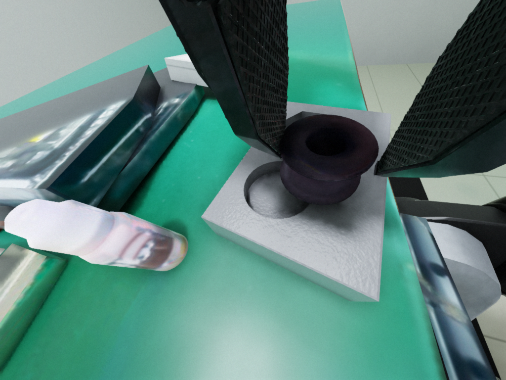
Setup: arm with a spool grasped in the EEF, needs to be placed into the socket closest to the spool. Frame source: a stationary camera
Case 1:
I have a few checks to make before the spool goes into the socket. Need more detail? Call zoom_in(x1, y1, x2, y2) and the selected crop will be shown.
zoom_in(210, 20, 470, 280)
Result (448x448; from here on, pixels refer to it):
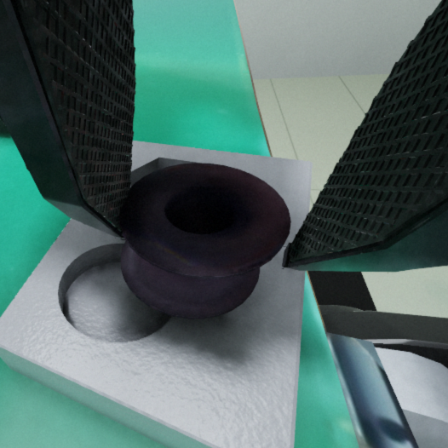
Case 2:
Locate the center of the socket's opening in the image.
(116, 286)
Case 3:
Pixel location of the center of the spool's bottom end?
(185, 261)
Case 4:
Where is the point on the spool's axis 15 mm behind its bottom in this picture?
(200, 215)
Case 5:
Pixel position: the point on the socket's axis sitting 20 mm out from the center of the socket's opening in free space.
(117, 238)
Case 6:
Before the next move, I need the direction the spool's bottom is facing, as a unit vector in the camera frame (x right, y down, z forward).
[0.13, 0.55, 0.82]
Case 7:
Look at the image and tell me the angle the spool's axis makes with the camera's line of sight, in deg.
42°
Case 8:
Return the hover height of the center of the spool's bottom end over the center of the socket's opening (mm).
12.4 mm
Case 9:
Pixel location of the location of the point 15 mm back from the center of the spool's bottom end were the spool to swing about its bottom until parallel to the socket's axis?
(200, 213)
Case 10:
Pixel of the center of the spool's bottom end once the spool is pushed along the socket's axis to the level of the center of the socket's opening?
(176, 289)
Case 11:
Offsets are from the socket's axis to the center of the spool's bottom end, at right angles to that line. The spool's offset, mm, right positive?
17.2 mm
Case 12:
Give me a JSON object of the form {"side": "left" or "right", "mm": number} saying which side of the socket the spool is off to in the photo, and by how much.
{"side": "right", "mm": 17.2}
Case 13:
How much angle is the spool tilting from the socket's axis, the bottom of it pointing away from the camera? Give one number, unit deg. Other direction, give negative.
1
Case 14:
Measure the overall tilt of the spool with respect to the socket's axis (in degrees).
1°
